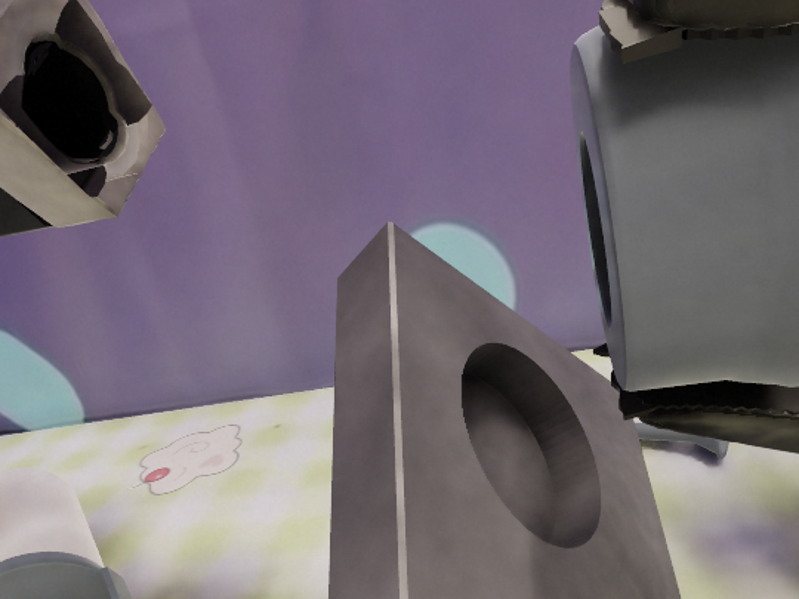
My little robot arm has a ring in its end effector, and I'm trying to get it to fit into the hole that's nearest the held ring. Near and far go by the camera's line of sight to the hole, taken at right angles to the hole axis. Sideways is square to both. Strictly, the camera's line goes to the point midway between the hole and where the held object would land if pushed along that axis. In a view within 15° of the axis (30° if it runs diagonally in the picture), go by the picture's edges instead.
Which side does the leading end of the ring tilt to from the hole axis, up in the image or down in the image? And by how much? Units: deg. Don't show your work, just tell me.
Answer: up, 19 degrees

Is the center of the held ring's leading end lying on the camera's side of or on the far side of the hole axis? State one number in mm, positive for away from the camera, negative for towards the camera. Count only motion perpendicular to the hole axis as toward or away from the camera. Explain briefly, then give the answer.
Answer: Leading end at (595, 237), hole at (538, 441)
Gap along the axis ≈ 24.4 mm
Pushed straight in, it lands at (426, 364)
Its miss has a component of 57.7 px towards the camera
Scale that way ≈ 3.64 px/mm
Offset = 57.7 / 3.64 = 15.9 mm
Answer: -15.9

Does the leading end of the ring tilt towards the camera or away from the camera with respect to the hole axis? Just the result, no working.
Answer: towards

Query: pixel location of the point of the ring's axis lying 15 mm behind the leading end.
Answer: (776, 179)

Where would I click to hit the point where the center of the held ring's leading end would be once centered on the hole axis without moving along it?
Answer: (703, 359)
